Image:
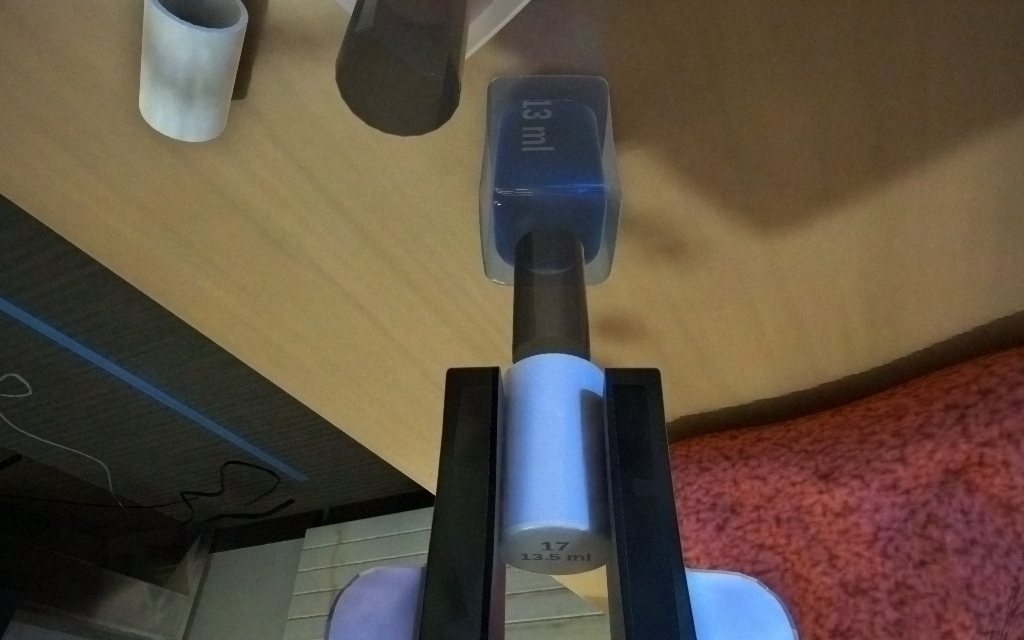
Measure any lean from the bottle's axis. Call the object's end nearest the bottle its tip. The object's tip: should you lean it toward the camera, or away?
toward
